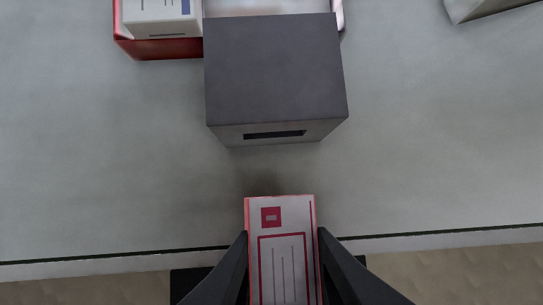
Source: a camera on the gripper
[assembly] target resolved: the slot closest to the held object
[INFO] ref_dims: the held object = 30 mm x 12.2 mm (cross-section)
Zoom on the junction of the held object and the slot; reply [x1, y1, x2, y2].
[160, 35, 430, 305]
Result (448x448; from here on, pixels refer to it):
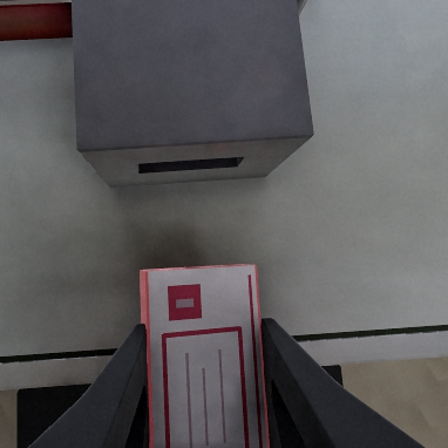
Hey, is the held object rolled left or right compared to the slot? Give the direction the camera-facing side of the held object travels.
right
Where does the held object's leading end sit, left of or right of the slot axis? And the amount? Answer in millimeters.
left, 0.2 mm
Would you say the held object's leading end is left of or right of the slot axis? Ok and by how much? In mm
left, 0.2 mm
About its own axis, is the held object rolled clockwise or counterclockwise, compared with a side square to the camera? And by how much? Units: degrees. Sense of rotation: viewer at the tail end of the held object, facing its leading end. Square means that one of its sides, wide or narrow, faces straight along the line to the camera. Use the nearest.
clockwise, 14.9°
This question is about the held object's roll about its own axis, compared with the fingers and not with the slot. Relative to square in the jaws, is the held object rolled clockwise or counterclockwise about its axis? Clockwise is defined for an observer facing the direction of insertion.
clockwise
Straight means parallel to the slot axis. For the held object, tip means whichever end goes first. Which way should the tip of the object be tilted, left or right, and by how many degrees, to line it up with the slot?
Left, 1.7 degrees
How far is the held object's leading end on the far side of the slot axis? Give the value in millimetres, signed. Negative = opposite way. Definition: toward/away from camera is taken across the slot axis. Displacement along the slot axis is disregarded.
-6.2
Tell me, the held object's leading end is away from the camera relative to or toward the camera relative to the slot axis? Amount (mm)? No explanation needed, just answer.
toward, 6.2 mm
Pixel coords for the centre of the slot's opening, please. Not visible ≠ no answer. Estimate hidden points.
[189, 165]
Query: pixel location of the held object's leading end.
[197, 267]
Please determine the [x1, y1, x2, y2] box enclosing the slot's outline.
[135, 156, 245, 173]
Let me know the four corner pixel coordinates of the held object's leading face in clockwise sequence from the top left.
[139, 269], [240, 264], [257, 264], [145, 271]
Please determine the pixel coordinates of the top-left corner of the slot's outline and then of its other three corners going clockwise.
[135, 163], [245, 156], [237, 166], [139, 173]
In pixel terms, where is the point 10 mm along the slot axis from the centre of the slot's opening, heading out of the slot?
[192, 198]
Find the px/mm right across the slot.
3.4
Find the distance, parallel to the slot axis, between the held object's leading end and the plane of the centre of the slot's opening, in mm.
29.8 mm
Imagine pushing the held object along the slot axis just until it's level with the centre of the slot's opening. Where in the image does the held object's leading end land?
[188, 160]
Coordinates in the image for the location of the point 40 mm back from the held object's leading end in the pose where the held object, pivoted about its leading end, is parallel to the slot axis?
[209, 424]
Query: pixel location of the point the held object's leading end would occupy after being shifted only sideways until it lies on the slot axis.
[197, 266]
